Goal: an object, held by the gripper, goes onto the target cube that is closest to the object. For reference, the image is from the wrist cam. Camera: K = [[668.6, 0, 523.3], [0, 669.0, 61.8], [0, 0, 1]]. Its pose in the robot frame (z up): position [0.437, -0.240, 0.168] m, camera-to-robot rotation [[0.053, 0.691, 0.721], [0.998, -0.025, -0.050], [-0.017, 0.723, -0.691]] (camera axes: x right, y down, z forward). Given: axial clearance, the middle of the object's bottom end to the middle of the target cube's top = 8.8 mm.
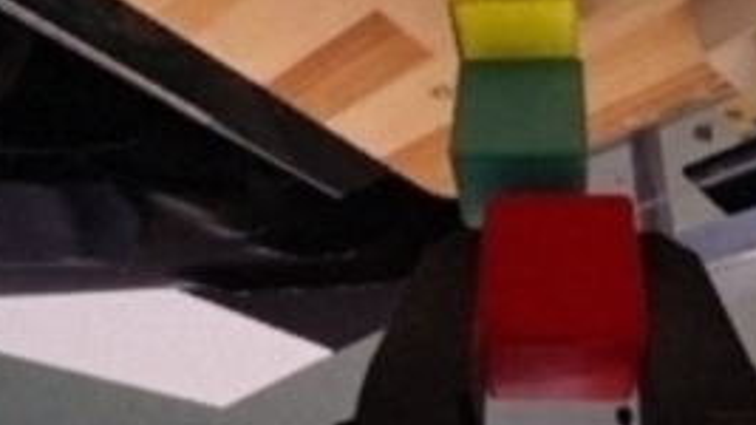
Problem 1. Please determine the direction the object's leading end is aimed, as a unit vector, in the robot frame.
[0.02, 0.00, -1.00]

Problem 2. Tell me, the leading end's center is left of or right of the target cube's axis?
Right

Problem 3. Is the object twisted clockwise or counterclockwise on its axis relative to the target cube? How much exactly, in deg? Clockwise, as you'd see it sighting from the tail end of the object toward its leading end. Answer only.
Clockwise, 0.7°

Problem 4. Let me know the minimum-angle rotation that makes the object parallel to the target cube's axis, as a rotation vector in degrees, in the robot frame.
[0, 1, 0]

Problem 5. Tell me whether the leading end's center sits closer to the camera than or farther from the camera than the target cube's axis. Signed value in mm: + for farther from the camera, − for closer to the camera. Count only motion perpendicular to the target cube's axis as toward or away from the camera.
0.2

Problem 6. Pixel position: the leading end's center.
(558, 232)

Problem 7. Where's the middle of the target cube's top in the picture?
(521, 195)

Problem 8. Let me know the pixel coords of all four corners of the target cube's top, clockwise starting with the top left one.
(447, 157), (588, 155), (586, 228), (464, 230)

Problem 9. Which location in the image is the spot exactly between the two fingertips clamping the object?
(559, 264)

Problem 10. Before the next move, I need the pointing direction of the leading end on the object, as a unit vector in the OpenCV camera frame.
[0.02, -0.71, 0.70]

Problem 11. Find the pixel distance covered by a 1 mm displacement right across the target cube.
4.5

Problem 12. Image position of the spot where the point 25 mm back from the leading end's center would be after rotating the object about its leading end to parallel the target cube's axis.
(561, 352)

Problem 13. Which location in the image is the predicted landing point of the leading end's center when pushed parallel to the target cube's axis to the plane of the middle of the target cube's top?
(557, 196)
